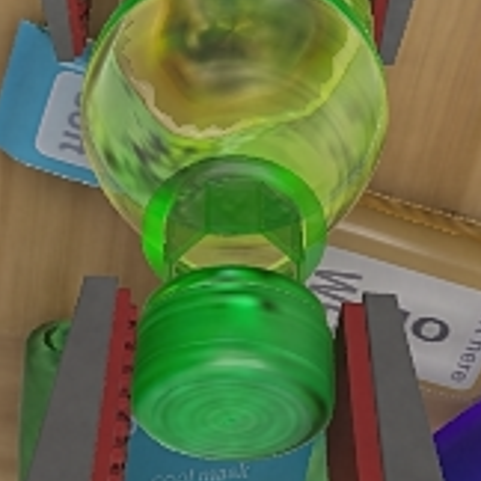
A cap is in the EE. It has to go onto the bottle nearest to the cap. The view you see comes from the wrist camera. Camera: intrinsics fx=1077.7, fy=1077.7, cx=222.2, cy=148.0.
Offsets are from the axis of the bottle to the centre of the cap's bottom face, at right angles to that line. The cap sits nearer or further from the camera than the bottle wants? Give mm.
Nearer, 2.3 mm.
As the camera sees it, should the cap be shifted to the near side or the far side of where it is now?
the far side
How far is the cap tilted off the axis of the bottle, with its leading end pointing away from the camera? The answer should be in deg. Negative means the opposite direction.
-17
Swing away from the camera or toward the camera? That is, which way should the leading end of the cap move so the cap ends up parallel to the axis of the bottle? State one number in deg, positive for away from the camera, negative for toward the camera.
17
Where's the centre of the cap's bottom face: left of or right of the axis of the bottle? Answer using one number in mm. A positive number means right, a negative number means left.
-0.1
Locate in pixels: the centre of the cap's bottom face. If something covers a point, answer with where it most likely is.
(233, 318)
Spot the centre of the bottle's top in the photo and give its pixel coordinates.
(234, 284)
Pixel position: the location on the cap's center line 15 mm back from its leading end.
(231, 406)
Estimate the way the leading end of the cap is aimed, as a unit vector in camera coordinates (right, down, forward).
[0.03, -0.73, 0.68]
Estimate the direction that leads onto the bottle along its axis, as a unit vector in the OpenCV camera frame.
[0.01, -0.50, 0.87]
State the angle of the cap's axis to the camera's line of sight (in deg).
56 degrees
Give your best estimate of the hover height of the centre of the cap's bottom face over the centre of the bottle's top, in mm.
11.4 mm
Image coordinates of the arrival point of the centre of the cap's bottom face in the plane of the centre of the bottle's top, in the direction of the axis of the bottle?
(233, 273)
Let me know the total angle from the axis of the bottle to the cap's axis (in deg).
17 degrees
